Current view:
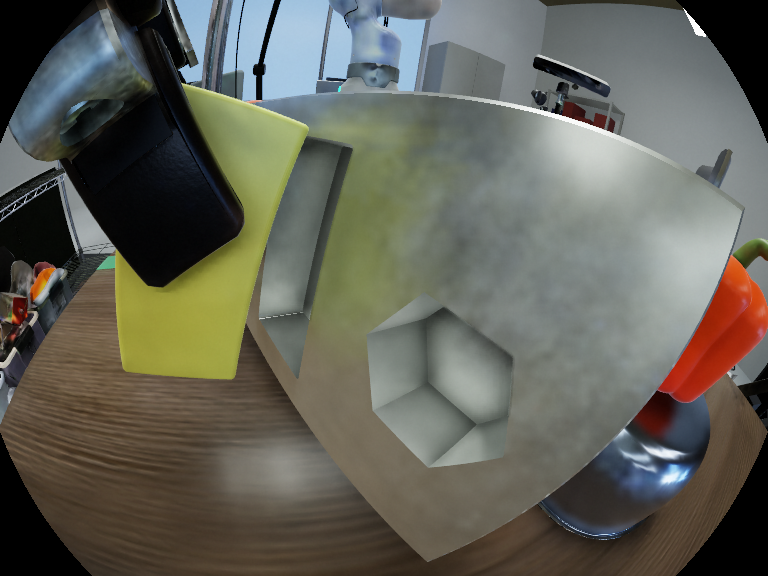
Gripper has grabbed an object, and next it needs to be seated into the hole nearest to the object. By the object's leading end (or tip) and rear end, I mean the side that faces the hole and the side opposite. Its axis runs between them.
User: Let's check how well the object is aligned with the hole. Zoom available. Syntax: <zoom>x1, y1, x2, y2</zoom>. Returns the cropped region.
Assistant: <zoom>70, 20, 510, 460</zoom>
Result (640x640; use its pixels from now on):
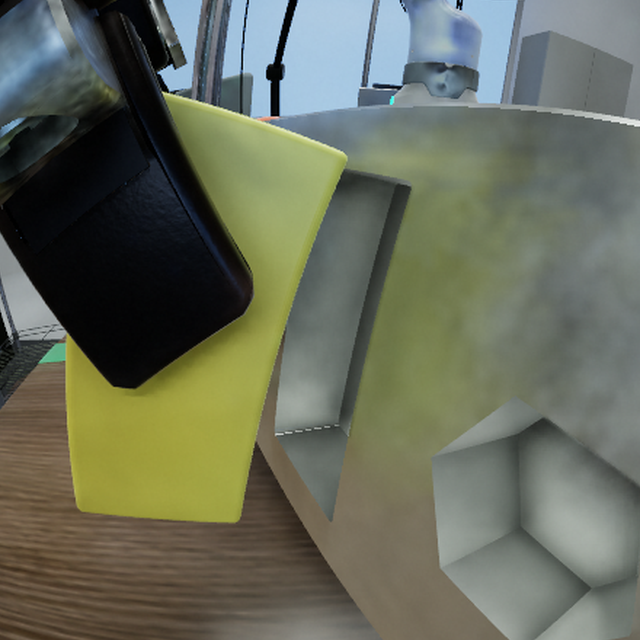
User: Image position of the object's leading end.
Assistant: (261,330)
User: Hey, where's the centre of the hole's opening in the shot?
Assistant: (318,343)
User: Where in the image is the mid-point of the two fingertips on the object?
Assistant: (195,296)
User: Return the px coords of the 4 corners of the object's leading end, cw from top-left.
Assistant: (305,155), (353,154), (242,526), (224,427)
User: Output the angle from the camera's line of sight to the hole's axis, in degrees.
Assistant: 64°
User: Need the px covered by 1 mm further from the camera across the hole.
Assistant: 2.4
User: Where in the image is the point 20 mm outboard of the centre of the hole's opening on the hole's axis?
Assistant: (207,347)
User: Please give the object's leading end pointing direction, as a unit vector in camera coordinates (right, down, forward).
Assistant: [0.75, 0.12, 0.64]
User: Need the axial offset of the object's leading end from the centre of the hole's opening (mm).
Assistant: 10 mm
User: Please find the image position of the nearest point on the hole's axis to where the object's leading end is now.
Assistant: (262,345)
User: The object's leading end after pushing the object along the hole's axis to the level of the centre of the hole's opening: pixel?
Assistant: (317,329)
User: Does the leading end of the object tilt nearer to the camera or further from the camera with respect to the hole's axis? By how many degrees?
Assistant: Nearer, 6°
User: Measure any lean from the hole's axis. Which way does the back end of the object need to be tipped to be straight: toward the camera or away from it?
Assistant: The back end needs to be tipped toward the camera.
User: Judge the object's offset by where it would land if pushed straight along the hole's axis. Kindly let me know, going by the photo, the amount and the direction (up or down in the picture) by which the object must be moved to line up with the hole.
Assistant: Down, 2 mm
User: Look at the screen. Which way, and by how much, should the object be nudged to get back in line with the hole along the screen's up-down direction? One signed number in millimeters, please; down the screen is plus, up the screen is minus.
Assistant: +2 mm
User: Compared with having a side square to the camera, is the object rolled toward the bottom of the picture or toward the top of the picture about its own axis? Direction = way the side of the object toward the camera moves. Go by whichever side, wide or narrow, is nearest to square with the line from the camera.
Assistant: Down
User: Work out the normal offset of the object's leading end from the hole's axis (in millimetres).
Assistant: 2 mm
